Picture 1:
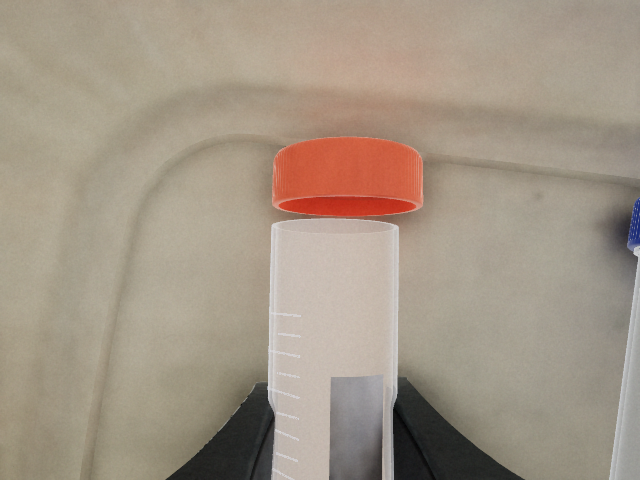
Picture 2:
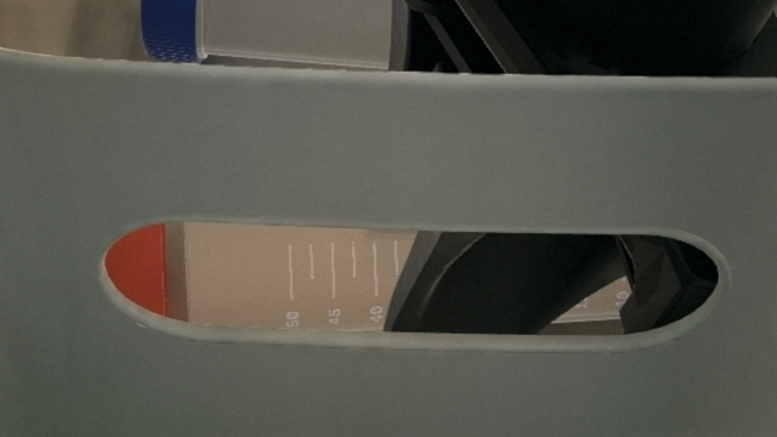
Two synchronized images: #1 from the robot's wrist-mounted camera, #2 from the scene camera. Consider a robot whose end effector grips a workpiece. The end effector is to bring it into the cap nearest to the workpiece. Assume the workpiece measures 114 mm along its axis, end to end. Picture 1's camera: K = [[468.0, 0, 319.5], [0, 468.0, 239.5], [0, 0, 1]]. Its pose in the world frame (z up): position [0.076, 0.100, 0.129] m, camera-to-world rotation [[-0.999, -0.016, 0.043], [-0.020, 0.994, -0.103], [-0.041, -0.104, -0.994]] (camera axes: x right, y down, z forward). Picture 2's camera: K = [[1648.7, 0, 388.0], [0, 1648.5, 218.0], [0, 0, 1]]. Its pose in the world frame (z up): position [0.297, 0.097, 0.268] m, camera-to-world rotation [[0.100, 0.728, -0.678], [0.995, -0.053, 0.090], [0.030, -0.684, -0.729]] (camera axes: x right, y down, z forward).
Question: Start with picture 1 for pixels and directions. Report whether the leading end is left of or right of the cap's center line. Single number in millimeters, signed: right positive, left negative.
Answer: -3
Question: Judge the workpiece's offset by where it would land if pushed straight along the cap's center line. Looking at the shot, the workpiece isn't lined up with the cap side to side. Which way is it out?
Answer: Left
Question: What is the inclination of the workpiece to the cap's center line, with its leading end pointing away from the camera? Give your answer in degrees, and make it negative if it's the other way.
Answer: +1
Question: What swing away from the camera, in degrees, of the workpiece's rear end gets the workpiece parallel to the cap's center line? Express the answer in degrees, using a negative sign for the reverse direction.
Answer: +1
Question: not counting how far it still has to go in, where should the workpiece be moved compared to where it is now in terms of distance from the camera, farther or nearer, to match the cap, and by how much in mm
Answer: nearer, 1 mm
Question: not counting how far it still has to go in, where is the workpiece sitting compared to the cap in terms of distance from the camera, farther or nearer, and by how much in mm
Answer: farther, 1 mm
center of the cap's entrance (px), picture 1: (346, 207)
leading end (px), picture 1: (334, 227)
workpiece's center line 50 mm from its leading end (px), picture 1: (331, 446)
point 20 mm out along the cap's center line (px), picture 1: (345, 293)
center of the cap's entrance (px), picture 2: (164, 257)
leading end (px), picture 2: (187, 271)
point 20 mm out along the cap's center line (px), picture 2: (264, 253)
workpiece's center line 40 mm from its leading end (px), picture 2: (386, 261)
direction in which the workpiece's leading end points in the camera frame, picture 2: [-0.99, 0.05, -0.10]
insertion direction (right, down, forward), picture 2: [-0.99, 0.03, -0.12]
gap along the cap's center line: 5 mm
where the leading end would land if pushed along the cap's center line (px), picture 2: (164, 272)
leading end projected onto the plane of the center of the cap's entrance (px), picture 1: (335, 208)
